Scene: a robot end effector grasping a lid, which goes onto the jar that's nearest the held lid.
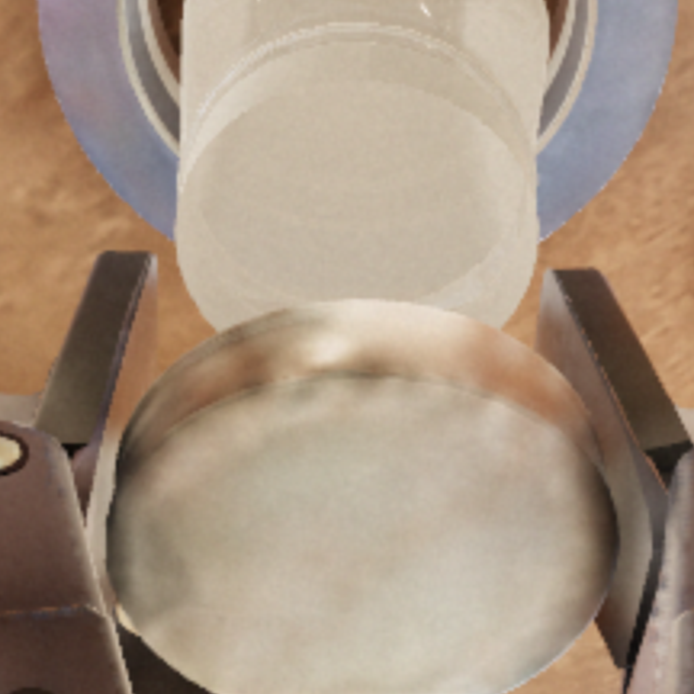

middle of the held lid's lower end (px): [360, 501]
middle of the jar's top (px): [356, 248]
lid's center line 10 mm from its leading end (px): [360, 574]
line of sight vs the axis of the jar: 32°
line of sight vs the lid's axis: 41°
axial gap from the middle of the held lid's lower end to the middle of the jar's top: 18.9 mm
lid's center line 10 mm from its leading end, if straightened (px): [359, 579]
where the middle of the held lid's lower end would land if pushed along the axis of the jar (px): [360, 379]
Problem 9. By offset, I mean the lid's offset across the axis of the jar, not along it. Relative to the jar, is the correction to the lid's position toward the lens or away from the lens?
Toward the lens
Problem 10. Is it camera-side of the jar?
No.
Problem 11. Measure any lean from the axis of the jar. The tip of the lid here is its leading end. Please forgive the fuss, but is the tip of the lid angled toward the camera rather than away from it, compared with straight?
No
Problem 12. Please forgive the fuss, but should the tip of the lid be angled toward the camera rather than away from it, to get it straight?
Yes
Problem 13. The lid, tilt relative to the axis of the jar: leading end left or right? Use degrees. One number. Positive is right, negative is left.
0
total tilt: 4°
